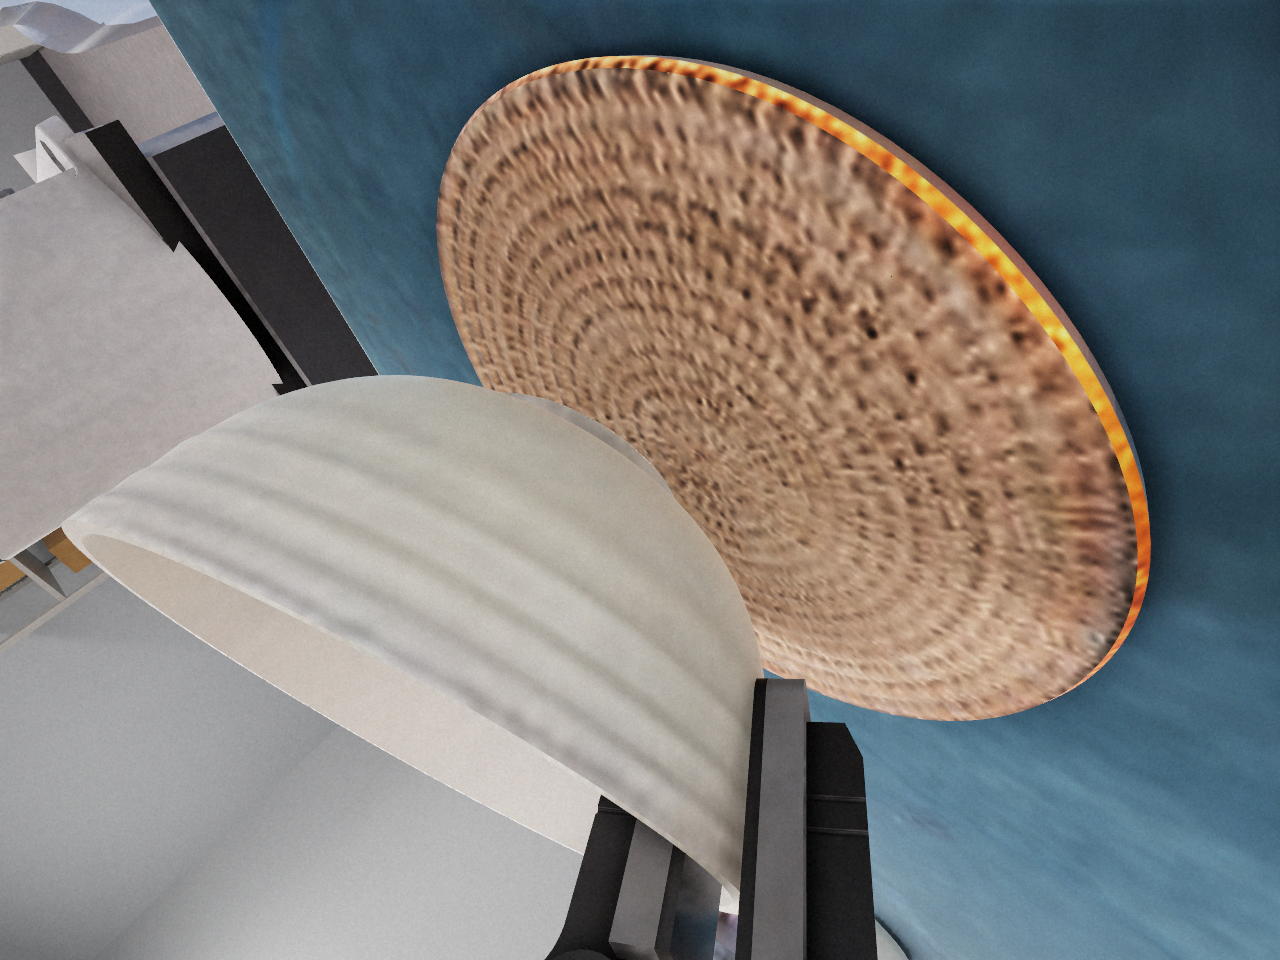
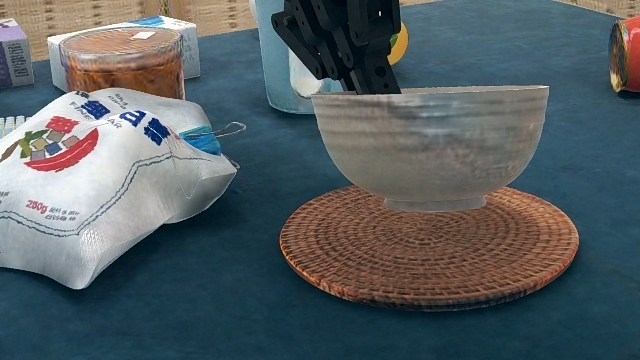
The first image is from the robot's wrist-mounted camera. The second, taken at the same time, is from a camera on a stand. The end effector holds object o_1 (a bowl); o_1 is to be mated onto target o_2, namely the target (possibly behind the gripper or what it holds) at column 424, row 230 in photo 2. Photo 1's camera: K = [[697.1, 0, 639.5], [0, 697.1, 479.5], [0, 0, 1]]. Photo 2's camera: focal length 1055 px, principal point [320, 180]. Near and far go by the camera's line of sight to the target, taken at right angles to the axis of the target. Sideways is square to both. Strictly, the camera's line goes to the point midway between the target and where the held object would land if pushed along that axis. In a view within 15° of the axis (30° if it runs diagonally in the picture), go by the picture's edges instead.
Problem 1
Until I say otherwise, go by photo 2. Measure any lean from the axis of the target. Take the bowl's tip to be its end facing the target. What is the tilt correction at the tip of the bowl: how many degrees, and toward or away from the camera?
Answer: 15° away from the camera
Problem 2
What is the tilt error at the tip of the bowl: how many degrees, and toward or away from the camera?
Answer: 15° toward the camera
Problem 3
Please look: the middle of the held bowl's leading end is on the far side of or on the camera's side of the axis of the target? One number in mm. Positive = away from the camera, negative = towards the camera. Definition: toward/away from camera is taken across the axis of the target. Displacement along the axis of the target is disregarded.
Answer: -16.7
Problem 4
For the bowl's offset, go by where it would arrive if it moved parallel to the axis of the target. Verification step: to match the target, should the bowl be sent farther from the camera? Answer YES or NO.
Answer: YES
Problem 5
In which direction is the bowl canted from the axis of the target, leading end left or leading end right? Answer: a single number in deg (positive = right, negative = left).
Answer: +1
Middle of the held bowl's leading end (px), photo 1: [569, 480]
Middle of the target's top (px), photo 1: [697, 457]
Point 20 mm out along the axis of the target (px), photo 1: [637, 518]
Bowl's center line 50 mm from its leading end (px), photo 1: [433, 700]
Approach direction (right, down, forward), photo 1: [0.63, -0.63, 0.46]
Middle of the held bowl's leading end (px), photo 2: [434, 205]
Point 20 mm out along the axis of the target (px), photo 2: [424, 194]
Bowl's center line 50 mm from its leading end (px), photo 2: [431, 104]
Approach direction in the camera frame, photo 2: [0.04, 0.93, 0.35]
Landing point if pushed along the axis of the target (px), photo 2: [434, 243]
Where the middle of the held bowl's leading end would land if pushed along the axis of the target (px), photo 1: [633, 421]
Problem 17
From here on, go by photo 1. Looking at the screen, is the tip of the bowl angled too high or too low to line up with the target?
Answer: Too high
